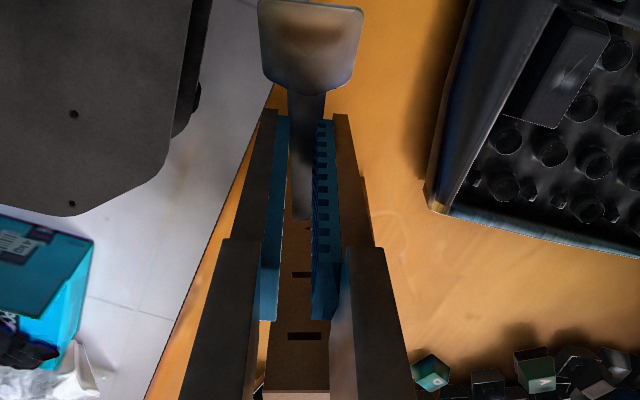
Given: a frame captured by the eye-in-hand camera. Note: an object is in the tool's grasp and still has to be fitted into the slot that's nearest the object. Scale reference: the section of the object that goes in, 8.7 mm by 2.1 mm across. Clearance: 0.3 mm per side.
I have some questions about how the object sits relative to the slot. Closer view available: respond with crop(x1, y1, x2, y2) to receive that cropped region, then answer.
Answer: crop(150, 60, 420, 330)
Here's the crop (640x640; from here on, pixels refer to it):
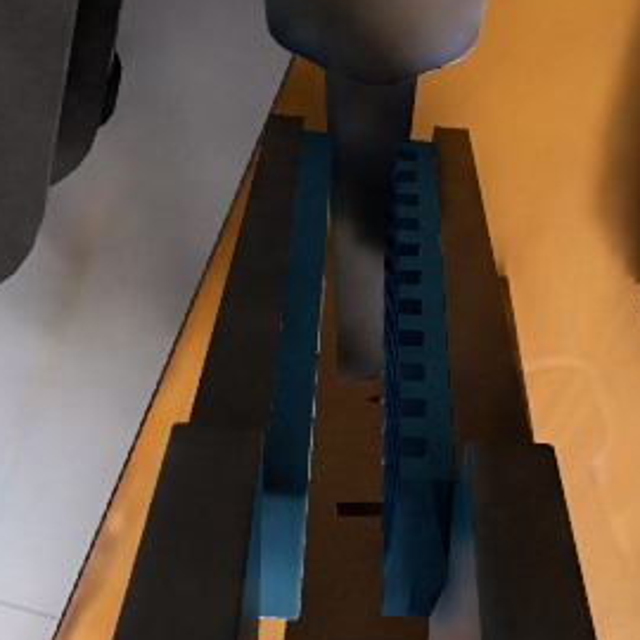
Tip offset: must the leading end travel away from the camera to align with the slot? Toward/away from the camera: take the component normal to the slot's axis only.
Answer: Yes
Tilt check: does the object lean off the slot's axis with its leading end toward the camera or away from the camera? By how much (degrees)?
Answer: Away, 5°
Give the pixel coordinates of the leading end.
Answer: (358, 382)
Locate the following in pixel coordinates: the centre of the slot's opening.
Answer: (370, 508)
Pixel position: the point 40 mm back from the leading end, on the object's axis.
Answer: (375, 71)
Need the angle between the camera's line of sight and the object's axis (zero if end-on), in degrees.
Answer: 49°
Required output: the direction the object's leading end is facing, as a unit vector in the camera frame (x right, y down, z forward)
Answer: [-0.07, 0.79, 0.61]
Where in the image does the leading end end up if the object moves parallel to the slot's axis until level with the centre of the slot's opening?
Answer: (364, 524)
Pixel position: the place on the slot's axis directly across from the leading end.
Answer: (365, 368)
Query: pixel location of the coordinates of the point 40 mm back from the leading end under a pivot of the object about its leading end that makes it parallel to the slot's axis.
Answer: (345, 57)
